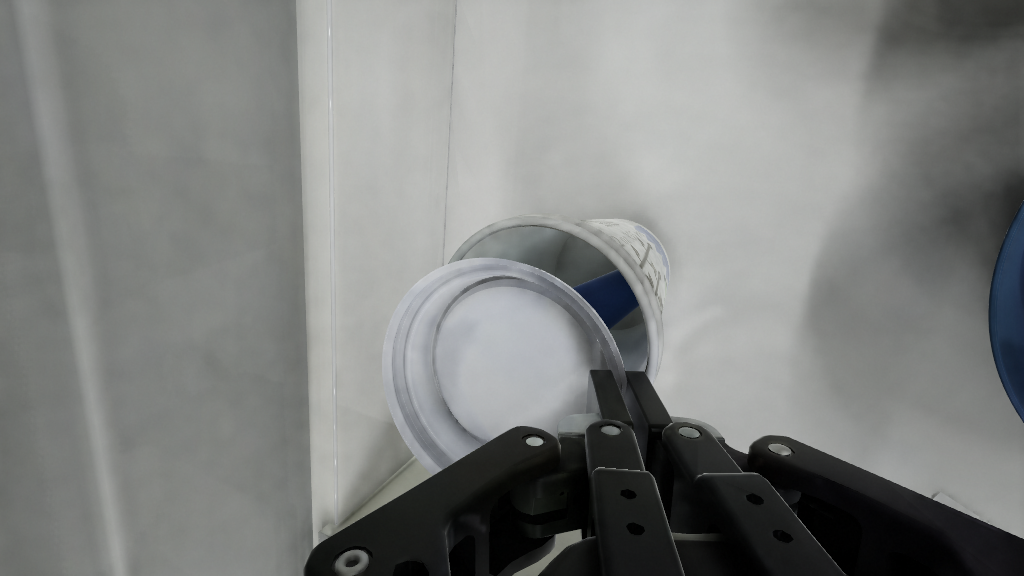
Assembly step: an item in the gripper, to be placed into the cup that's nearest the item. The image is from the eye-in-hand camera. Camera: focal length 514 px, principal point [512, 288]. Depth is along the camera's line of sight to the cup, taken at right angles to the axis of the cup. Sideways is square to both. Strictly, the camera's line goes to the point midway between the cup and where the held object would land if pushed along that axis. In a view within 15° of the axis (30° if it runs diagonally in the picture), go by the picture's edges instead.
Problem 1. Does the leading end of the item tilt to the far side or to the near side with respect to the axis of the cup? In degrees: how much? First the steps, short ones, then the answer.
Leading end at [515, 370]
20 mm back along its center line: [494, 390]
If it were straight, that would be at [491, 392]
The difference has a component of 3.2 px to the near side
At about 2.35 px/mm, that's 3.2 / 2.35 = 1.4 mm
Its tail end leans asin(1.4 / 20) = 4° that way, so its leading end points to the far side
=> 4° to the far side

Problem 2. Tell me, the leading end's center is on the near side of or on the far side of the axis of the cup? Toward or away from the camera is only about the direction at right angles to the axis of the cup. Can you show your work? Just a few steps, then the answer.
Leading end at [515, 370], cup at [535, 336]
Gap along the axis ≈ 5.2 mm
Pushed straight in, it lands at [521, 365]
Its miss has a component of 29.2 px to the far side
Scale that way ≈ 2.24 px/mm
Offset = 29.2 / 2.24 = 13.0 mm
=> far side

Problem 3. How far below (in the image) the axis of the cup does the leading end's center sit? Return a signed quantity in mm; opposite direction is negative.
5.1
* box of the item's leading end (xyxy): [431, 274, 613, 461]
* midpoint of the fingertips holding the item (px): [614, 399]
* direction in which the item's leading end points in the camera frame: [0.38, -0.19, 0.91]
